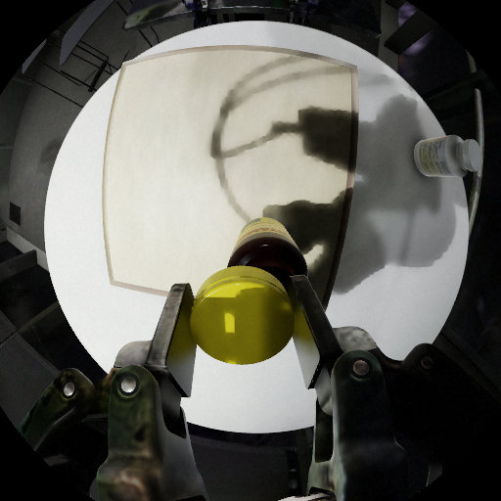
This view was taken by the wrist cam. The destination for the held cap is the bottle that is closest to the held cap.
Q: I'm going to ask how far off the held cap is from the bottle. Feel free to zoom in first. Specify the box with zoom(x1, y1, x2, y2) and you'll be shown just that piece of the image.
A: zoom(130, 200, 320, 390)
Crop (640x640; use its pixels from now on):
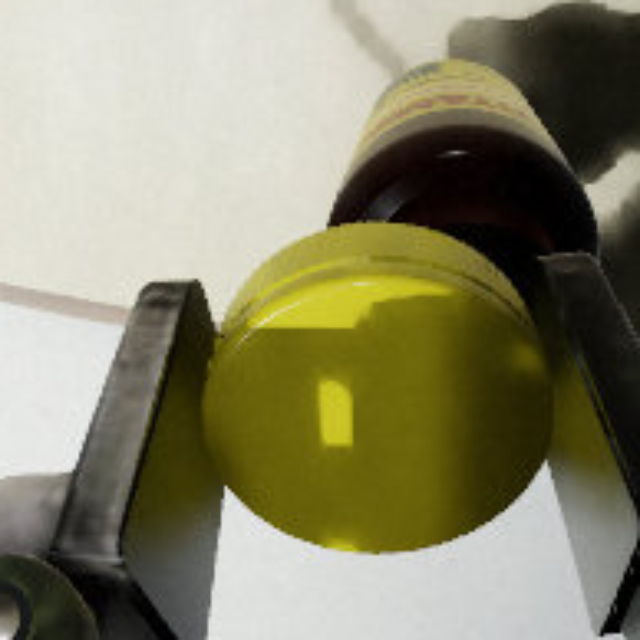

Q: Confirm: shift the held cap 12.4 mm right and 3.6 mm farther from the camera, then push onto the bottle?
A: No. Swing the held cap's rear end 5° left, pivoting on its leading end. Then make that move, and slide it straight on.
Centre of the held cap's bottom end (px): (377, 369)
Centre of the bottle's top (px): (468, 319)
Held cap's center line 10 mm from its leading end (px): (379, 416)
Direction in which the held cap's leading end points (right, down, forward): [-0.06, -0.27, 0.96]
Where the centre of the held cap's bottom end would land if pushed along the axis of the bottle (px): (386, 297)
